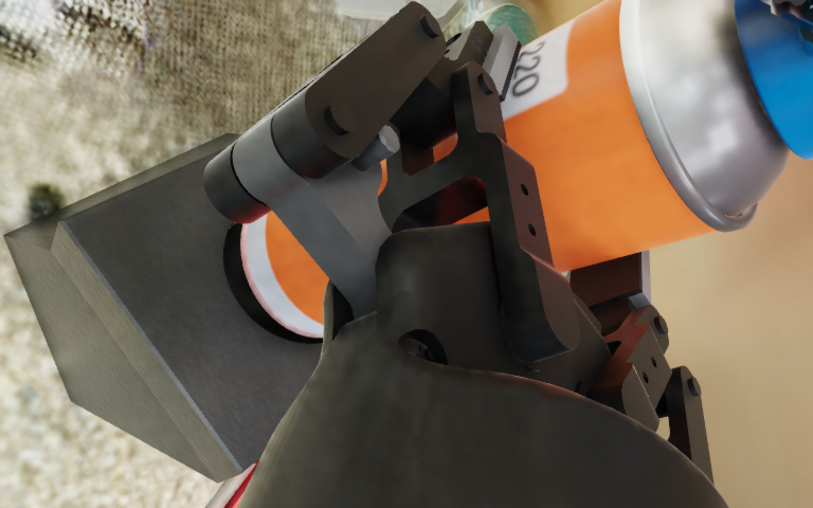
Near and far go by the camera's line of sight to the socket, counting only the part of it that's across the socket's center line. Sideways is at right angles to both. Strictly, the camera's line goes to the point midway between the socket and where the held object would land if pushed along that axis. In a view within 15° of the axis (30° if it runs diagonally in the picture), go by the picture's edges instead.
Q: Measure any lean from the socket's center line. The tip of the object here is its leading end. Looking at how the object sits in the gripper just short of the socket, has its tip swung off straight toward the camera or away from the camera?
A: Its tip has swung 5° toward the camera.
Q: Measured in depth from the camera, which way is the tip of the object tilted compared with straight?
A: Toward the camera
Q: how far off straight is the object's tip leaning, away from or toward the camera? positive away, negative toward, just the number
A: -5°
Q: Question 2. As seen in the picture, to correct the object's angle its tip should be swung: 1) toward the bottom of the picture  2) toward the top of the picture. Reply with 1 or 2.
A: 1
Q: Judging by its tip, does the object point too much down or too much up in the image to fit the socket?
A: up
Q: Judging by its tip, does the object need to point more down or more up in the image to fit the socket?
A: down
